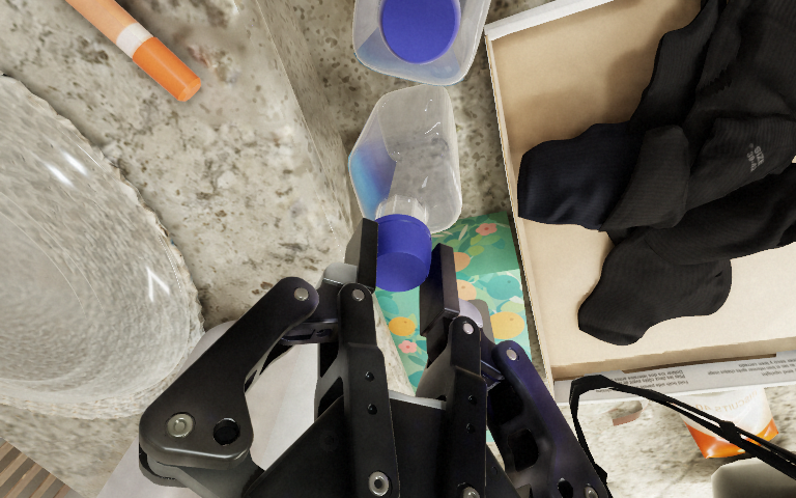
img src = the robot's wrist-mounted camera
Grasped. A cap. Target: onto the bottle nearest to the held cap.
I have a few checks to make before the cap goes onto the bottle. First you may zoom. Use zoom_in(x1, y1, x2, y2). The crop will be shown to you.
zoom_in(340, 150, 470, 280)
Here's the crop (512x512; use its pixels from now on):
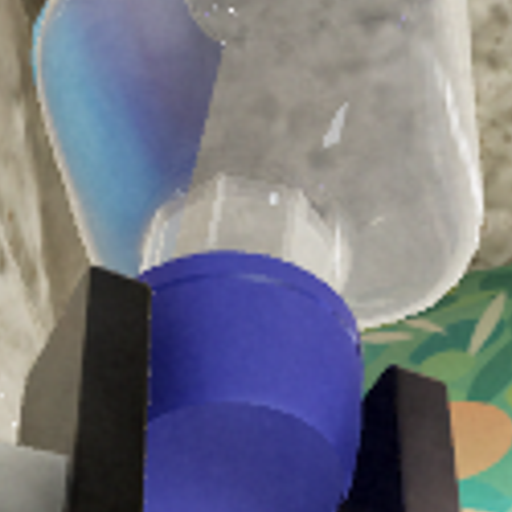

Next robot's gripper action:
Swing the cap's rear end 7 degrees left and 8 degrees to the near side, pivoting on its leading end. Shift the cap 2.2 mm to the far side. Then guide it straight on.
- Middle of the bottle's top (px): [230, 332]
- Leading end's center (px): [226, 350]
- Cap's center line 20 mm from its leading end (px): [227, 474]
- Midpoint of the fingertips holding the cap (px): [234, 379]
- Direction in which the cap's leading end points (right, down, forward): [-0.01, -0.69, 0.72]
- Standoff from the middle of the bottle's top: 7.4 mm
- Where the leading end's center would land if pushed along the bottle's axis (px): [232, 317]
